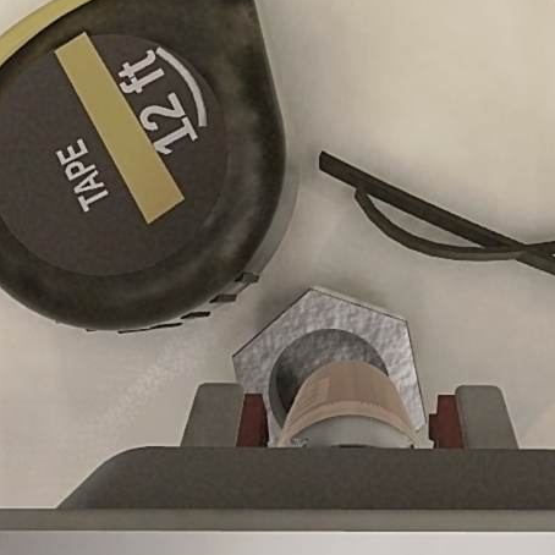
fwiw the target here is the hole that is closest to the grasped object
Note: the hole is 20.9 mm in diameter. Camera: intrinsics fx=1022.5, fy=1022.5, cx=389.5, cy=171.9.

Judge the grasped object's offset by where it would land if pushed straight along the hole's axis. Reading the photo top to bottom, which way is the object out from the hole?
Toward the bottom

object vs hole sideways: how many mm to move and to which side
3.3 mm, left

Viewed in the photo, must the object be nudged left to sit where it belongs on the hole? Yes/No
Yes
